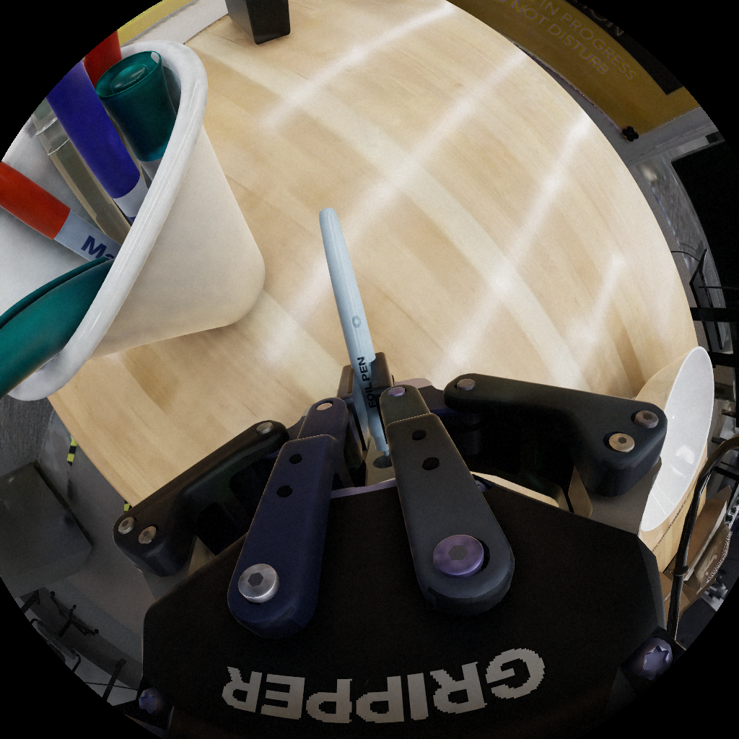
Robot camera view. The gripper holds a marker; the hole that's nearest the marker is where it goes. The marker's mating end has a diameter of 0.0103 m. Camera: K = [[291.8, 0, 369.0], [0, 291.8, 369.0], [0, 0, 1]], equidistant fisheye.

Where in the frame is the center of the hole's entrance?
[386, 460]

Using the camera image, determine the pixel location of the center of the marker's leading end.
[386, 455]

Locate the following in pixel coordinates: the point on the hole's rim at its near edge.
[388, 467]

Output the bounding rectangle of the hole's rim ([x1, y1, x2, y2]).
[372, 453, 401, 468]

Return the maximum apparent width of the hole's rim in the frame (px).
29 px

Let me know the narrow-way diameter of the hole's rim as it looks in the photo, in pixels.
13 px

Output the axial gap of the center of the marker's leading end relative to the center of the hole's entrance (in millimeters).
4 mm

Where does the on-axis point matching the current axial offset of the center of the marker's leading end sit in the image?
[384, 453]

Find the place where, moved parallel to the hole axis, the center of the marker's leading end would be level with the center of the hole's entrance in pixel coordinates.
[388, 463]

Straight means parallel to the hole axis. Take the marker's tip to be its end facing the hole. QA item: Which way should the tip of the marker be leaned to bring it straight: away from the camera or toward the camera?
The tip should be leaned 10° toward the camera.

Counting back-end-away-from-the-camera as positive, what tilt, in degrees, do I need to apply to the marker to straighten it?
10 degrees

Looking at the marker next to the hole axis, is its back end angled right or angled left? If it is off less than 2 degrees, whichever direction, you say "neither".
neither

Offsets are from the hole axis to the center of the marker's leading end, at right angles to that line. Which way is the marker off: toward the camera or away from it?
Toward the camera, 4 mm.

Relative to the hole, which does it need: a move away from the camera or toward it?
away
